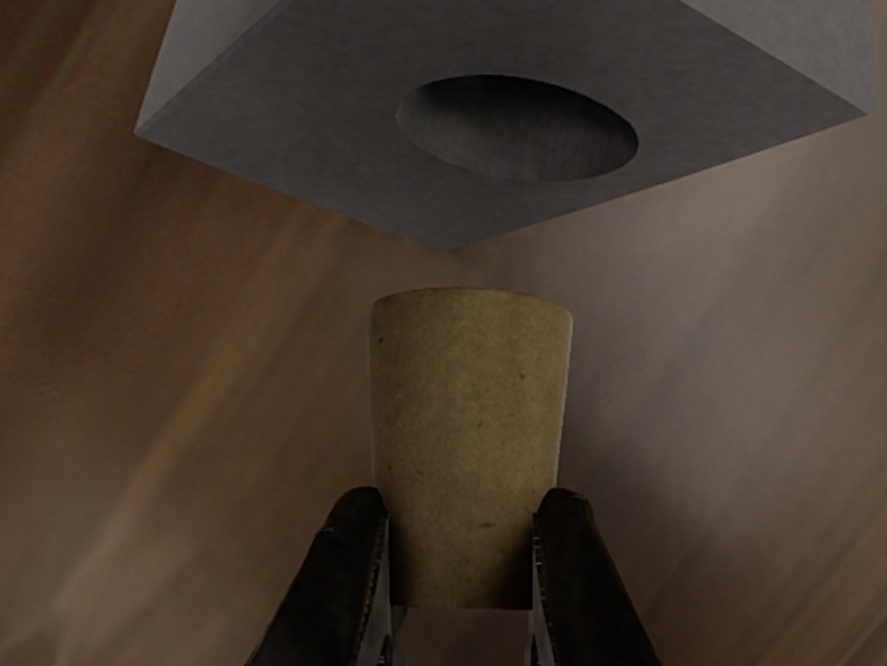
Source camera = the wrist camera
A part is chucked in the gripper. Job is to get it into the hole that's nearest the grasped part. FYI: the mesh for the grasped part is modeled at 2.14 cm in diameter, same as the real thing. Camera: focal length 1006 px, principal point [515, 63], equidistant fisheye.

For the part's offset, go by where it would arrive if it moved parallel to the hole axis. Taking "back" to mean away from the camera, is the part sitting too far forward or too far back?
too far back
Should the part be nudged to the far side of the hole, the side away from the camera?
No
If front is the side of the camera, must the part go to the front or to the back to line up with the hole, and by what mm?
To the front, 4 mm.
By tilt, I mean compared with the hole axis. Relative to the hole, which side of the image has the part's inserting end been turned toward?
Left
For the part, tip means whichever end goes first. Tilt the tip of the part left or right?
Right
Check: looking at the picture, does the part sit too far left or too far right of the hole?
Too far left
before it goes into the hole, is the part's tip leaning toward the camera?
no
